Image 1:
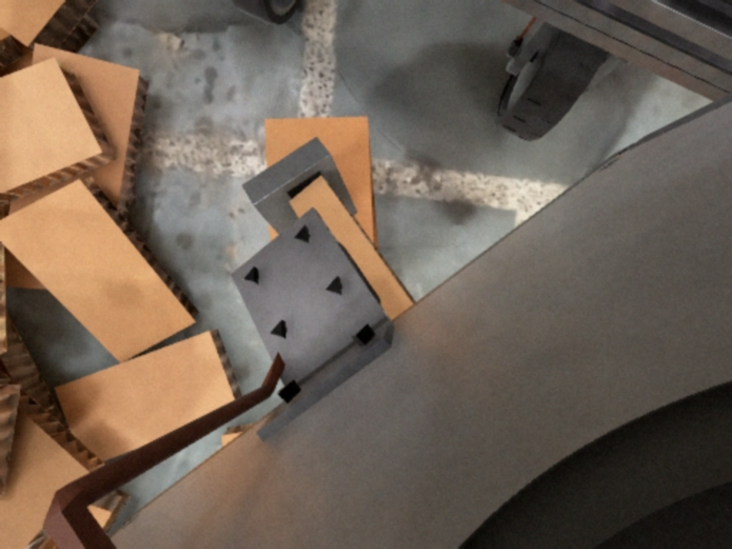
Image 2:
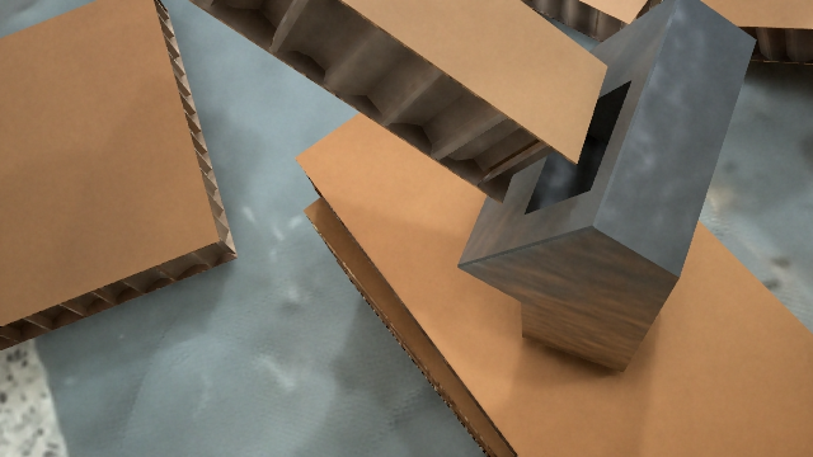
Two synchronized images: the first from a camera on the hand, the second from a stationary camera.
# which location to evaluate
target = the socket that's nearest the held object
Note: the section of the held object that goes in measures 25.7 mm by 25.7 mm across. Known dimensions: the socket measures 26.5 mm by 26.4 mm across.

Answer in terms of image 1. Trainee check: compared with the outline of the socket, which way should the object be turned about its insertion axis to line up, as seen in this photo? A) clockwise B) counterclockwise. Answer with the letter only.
A
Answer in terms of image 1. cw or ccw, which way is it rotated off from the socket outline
ccw
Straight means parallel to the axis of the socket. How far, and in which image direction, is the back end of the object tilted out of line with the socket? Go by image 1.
2° to the left
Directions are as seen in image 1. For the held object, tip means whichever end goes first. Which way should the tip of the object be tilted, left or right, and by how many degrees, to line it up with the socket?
Left, 2 degrees
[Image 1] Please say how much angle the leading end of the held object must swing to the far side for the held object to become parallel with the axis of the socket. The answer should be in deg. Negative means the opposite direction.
-4
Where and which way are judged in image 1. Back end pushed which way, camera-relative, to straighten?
Away from the camera.
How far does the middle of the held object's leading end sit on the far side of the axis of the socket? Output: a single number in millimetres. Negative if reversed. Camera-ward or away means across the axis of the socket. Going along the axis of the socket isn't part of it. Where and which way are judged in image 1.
0.3
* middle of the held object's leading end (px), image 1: (316, 199)
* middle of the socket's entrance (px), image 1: (312, 194)
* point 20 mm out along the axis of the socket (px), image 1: (325, 213)
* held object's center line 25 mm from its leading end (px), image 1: (331, 224)
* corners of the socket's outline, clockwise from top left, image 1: (286, 192), (321, 169), (335, 195), (303, 216)
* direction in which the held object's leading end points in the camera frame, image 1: [-0.46, -0.70, 0.55]
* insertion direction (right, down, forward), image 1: [-0.50, -0.71, 0.50]
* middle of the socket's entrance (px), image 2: (575, 150)
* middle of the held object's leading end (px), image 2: (552, 137)
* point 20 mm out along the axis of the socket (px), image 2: (498, 103)
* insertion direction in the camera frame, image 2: [0.85, 0.47, 0.23]
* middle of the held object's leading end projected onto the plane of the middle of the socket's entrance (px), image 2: (574, 150)
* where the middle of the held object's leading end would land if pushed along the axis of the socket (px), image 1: (312, 194)
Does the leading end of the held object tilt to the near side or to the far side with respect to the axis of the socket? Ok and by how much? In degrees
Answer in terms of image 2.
far side, 2 deg
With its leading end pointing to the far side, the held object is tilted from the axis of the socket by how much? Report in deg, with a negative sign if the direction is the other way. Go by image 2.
2
